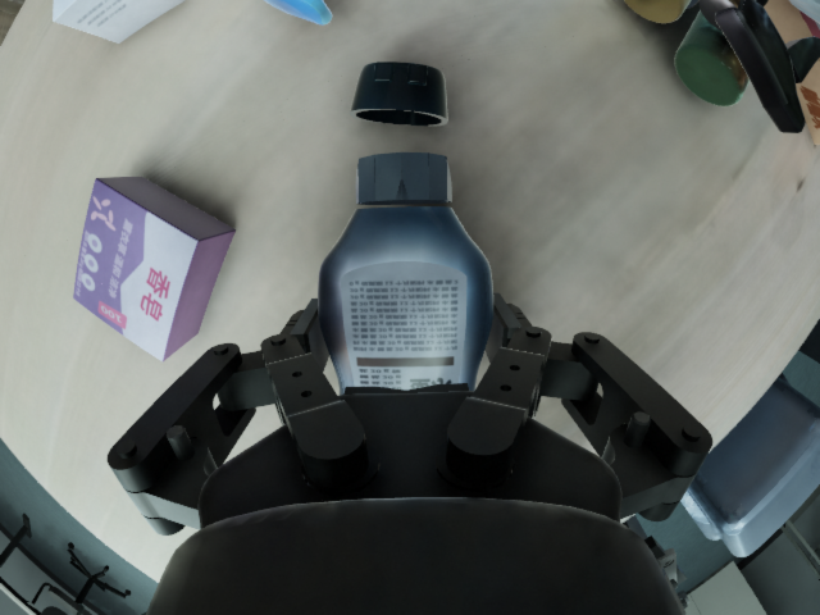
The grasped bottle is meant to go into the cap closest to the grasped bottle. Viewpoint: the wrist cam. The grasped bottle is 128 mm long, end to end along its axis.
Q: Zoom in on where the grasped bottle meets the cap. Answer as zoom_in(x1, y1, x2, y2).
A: zoom_in(210, 0, 650, 440)
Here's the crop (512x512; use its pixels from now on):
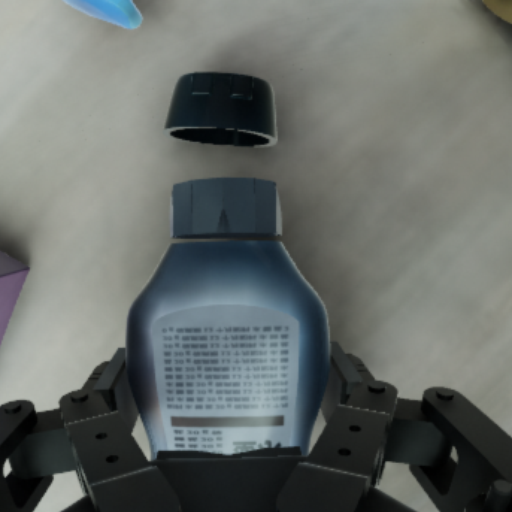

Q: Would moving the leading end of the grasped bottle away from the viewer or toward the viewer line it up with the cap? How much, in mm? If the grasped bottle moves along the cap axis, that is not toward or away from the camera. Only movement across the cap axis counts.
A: Can't tell exactly from this view: somewhere between 3.0 mm away and 17.0 mm away. I'd look again from closer, or from another side.

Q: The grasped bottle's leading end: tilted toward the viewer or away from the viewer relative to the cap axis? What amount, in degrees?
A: Away, 6.7°

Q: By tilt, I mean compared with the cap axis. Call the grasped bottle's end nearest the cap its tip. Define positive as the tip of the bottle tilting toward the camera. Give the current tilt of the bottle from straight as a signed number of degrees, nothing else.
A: -6.7

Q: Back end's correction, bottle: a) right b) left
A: b

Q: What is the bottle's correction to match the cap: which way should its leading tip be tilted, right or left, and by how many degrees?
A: Right, 5.8 degrees
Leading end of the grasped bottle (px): [224, 186]
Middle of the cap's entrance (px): [219, 137]
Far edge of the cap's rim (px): [219, 144]
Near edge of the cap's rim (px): [220, 128]
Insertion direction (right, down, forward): [0.09, -0.94, -0.34]
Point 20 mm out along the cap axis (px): [214, 192]
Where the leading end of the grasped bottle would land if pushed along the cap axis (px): [229, 131]
